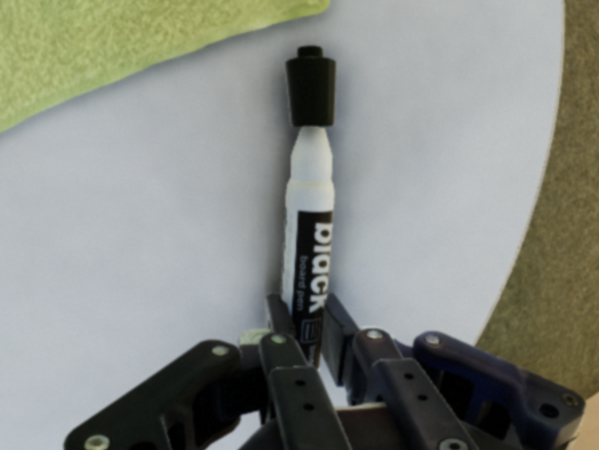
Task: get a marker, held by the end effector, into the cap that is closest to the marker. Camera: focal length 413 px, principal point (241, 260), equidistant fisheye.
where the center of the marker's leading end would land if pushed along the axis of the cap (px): (312, 125)
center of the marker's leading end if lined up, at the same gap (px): (312, 127)
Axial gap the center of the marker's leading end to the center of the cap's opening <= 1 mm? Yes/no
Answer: yes
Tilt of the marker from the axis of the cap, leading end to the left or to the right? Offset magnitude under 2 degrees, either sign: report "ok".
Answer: right
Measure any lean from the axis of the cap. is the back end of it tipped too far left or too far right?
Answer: left
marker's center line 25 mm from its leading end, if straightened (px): (314, 197)
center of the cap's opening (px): (312, 125)
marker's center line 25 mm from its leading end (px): (310, 197)
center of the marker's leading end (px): (313, 127)
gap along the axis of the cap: 0.08 cm
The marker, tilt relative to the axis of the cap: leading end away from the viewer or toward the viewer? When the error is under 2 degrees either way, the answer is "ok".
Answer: ok
